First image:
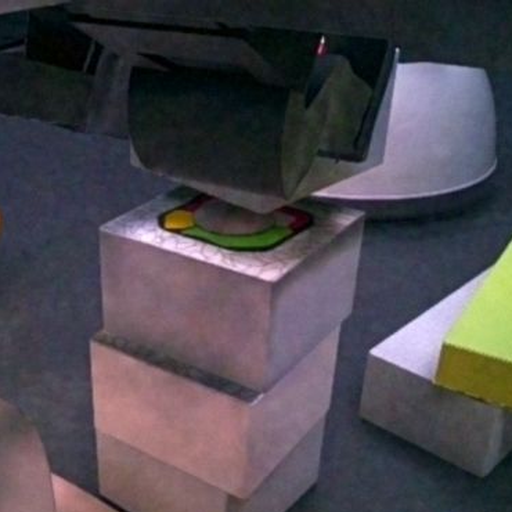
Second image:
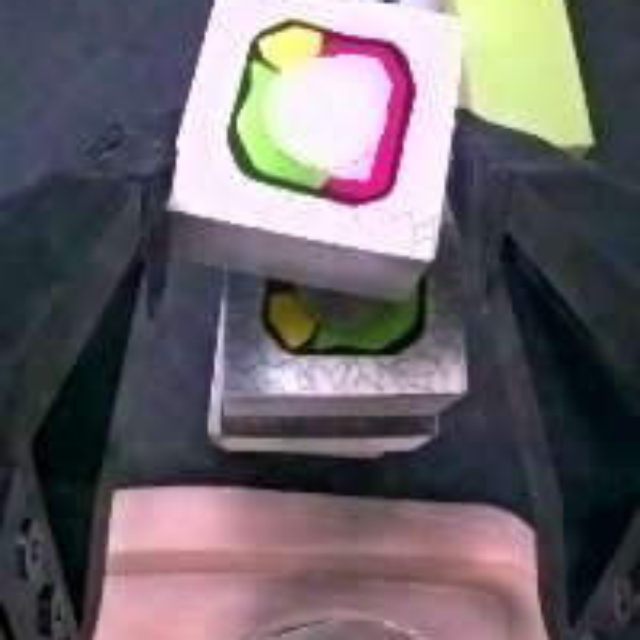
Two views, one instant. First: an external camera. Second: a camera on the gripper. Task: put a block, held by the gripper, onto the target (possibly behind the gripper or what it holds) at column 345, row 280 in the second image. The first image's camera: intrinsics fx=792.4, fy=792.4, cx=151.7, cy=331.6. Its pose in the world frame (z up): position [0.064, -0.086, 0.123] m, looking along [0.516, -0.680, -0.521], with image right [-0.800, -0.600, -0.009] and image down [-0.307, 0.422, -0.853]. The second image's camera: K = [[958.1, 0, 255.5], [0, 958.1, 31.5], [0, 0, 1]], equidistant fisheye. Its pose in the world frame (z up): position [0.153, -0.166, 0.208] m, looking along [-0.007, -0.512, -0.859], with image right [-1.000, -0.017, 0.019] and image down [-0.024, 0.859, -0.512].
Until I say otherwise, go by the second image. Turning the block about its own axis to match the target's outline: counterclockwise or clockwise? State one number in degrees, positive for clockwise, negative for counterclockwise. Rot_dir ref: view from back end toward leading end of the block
-11

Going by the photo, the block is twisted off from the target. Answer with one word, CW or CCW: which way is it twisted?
CW

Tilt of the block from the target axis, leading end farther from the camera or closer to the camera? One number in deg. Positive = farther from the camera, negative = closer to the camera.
1

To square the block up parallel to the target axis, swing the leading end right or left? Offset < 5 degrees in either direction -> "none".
none

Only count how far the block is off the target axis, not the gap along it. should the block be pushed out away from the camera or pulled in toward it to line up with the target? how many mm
pulled in toward the camera, 15.2 mm

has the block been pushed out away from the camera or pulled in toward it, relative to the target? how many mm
pushed out away from the camera, 15.2 mm
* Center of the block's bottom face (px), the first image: [255, 166]
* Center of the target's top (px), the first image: [234, 216]
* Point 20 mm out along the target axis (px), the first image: [239, 111]
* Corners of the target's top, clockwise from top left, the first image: [95, 224], [204, 169], [368, 208], [274, 280]
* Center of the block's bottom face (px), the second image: [310, 170]
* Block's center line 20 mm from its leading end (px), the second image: [320, 118]
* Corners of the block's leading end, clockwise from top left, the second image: [224, 47], [437, 88], [405, 305], [169, 257]
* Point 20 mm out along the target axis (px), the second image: [360, 241]
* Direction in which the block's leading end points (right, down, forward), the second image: [-0.02, 0.50, 0.87]
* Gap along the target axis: 3.7 mm
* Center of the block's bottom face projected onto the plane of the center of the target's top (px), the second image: [308, 179]
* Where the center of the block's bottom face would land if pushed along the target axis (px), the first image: [254, 183]
